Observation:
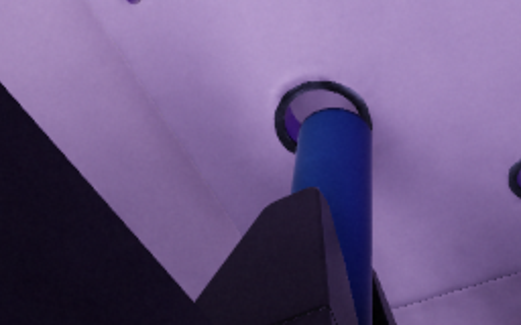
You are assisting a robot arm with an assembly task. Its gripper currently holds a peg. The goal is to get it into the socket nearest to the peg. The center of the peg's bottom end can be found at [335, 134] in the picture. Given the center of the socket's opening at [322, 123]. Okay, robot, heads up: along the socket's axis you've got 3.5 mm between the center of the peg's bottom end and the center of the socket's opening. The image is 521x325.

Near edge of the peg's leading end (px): [340, 106]
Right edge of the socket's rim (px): [360, 129]
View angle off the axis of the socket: 36°
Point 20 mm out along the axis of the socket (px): [312, 184]
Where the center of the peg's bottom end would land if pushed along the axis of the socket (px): [336, 125]
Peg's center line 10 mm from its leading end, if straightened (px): [331, 165]
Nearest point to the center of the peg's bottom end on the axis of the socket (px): [320, 132]

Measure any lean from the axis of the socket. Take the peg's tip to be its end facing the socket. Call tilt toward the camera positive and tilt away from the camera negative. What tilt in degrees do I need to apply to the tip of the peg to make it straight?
-6°

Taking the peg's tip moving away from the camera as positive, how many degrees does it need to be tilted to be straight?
6°

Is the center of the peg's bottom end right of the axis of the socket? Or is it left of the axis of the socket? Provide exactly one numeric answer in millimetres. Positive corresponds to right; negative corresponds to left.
3.3

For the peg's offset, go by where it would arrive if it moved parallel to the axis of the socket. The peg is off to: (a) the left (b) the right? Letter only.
b
